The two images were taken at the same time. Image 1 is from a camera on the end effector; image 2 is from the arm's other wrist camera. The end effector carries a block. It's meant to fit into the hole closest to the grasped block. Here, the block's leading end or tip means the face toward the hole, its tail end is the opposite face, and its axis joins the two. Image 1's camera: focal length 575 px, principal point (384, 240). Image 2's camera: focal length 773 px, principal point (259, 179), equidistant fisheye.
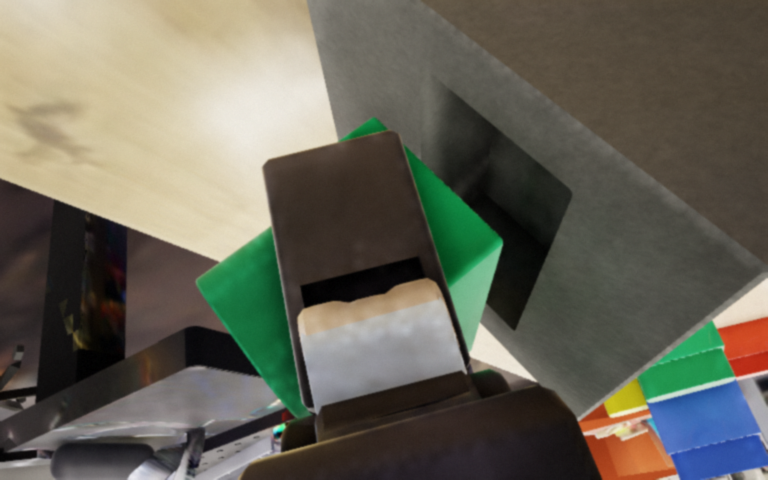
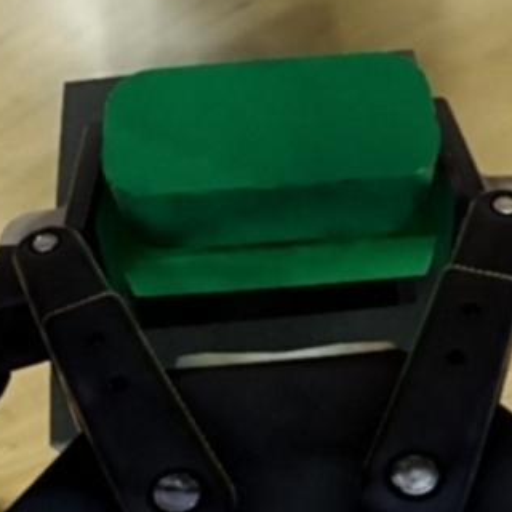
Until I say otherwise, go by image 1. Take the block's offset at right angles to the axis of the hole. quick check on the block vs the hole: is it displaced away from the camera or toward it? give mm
toward the camera, 3.1 mm
